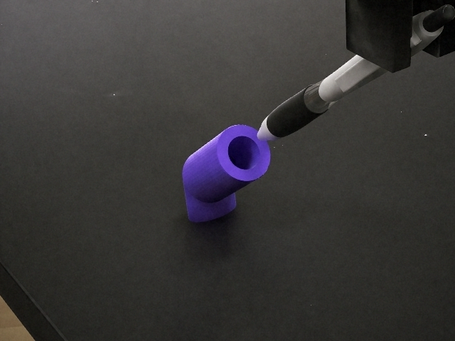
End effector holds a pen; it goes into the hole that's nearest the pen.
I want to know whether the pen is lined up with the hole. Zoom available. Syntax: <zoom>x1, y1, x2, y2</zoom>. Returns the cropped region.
<zoom>190, 80, 310, 200</zoom>
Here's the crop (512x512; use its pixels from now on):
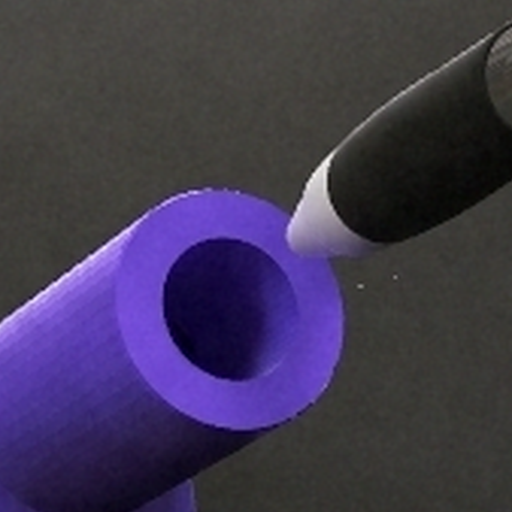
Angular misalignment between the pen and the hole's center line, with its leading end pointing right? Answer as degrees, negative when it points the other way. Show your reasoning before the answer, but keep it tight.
Leading end at (305, 237)
30 mm back along its center line: (430, 154)
If it were straight, that would be at (444, 143)
The difference has a component of 14.3 px left
At about 10.4 px/mm, that's 14.3 / 10.4 = 1.4 mm
Its back end leans asin(1.4 / 30) = 3° that way, so its leading end points right
So: 3
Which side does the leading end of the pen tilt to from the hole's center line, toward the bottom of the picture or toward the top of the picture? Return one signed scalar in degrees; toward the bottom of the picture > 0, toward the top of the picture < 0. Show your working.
Leading end at (305, 237)
30 mm back along its center line: (430, 154)
If it were straight, that would be at (444, 143)
The difference has a component of 12.1 px toward the bottom of the picture
At about 10.87 px/mm, that's 12.1 / 10.87 = 1.1 mm
Its back end leans asin(1.1 / 30) = 2° that way, so its leading end points toward the top of the picture
So: -2
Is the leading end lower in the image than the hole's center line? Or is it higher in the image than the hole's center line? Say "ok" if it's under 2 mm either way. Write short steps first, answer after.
Leading end at (305, 237), hole at (230, 309)
Gap along the axis ≈ 3.5 mm
Pushed straight in, it lands at (289, 247)
Its miss has a component of 68.5 px toward the top of the picture
Scale that way ≈ 10.16 px/mm
Offset = 68.5 / 10.16 = 6.7 mm
So: higher
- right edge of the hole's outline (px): (298, 316)
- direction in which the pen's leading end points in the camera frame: [-0.33, 0.21, 0.92]
